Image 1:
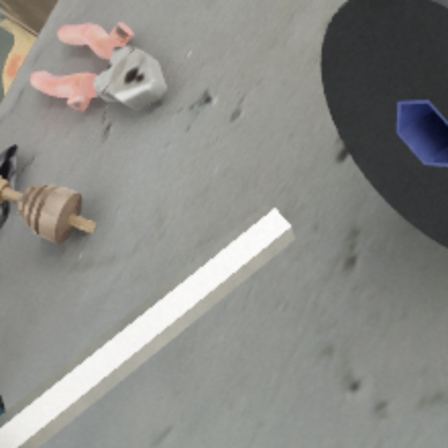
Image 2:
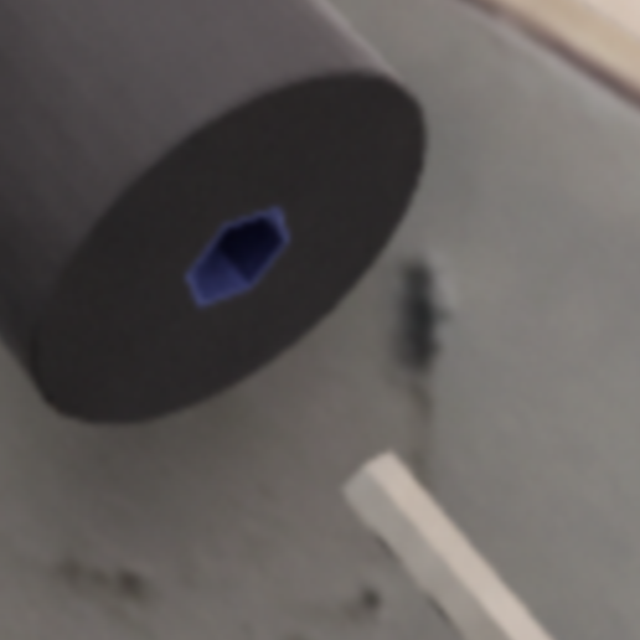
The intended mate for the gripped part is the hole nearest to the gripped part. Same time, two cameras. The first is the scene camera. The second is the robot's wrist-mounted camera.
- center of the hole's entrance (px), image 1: (426, 133)
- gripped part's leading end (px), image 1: (280, 221)
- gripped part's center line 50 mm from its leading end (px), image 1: (30, 427)
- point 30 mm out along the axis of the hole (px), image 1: (275, 230)
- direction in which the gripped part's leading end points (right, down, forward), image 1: [0.78, -0.61, 0.12]
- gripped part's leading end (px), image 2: (366, 474)
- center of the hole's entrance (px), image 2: (238, 257)
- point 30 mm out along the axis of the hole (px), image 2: (411, 461)
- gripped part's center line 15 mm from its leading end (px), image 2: (462, 586)
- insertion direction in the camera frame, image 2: [-0.63, -0.75, 0.22]
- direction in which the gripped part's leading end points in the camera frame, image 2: [-0.65, -0.76, 0.06]
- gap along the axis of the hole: 26.5 mm
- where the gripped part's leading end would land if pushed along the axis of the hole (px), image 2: (217, 296)
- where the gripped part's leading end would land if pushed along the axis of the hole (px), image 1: (406, 140)
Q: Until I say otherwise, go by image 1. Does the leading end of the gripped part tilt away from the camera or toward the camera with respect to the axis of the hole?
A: toward
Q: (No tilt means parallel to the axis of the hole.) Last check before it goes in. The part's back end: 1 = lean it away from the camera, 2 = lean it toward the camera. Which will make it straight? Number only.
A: 2
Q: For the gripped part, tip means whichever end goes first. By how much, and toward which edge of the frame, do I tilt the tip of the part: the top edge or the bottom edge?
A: 7° toward the bottom edge
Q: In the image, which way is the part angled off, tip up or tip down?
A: Tip up
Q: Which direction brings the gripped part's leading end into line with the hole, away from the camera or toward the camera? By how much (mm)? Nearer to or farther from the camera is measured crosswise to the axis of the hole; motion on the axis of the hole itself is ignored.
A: toward, 5.5 mm
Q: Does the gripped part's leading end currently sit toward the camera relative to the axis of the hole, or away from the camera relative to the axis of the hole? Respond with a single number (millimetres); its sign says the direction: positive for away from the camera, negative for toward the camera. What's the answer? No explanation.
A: 5.5
